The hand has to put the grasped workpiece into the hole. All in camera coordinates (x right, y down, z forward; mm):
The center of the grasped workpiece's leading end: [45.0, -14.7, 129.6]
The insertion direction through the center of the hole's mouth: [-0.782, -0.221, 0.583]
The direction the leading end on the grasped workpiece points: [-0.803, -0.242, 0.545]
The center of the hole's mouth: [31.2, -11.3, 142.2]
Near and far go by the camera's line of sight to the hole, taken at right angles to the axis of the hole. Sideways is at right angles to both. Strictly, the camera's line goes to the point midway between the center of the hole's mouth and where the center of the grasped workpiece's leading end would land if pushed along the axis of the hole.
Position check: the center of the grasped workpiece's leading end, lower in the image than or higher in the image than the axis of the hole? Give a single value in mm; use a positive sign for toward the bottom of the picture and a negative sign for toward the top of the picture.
-7.4
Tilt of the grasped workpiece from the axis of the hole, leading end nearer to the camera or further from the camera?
nearer
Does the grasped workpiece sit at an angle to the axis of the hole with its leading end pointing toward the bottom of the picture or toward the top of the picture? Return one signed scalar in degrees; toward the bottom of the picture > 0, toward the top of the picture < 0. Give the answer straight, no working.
-1.3
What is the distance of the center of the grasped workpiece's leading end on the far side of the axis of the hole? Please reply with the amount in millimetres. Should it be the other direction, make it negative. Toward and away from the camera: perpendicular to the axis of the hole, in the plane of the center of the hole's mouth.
-1.8
